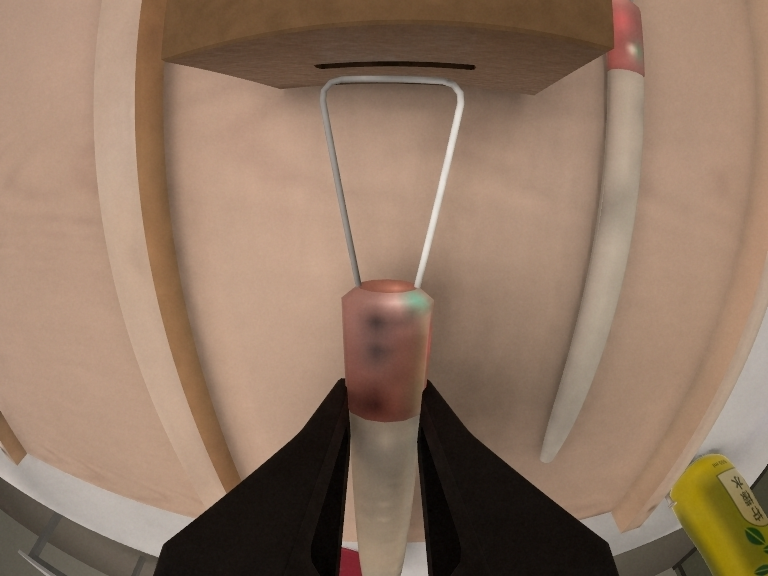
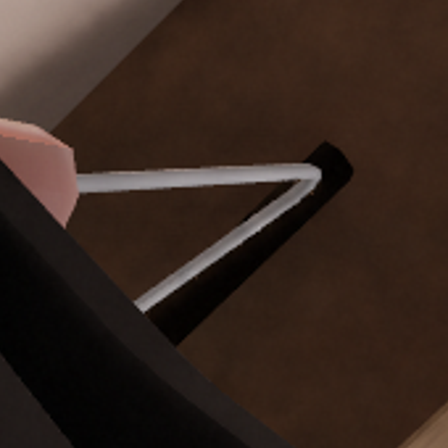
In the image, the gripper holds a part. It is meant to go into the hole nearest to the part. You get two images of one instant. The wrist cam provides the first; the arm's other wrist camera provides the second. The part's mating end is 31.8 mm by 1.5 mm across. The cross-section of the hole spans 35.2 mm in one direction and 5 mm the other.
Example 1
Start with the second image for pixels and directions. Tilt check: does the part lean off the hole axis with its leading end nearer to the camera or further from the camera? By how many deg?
Nearer, 1°
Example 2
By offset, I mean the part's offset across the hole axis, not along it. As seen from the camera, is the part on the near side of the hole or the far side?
far
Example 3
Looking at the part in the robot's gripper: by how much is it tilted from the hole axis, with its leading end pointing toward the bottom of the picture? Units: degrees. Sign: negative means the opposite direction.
-1
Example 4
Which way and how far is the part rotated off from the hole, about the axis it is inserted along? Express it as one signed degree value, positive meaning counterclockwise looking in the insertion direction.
-9°
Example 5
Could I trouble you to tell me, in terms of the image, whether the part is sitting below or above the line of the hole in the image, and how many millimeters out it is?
Above, 1.0 mm
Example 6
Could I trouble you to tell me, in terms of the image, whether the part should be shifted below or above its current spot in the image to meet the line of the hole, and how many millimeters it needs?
Below, 1.0 mm
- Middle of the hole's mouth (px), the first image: [393, 63]
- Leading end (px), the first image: [392, 75]
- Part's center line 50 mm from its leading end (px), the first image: [388, 288]
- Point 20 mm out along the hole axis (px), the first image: [389, 152]
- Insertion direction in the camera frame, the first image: [0.03, -0.92, -0.39]
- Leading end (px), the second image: [209, 258]
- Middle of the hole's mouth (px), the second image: [222, 270]
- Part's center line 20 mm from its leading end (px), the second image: [129, 251]
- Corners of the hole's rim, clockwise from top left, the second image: [90, 365], [328, 136], [359, 171], [119, 401]
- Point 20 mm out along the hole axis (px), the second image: [148, 260]
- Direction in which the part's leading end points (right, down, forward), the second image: [0.36, 0.11, 0.93]
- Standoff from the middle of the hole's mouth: 2.5 mm
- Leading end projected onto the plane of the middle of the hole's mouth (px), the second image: [218, 260]
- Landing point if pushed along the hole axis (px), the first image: [392, 65]
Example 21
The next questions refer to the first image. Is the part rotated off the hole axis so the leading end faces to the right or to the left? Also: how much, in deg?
Left, 1°
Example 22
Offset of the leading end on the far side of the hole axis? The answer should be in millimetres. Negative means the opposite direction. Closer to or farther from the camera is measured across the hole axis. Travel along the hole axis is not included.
1.2
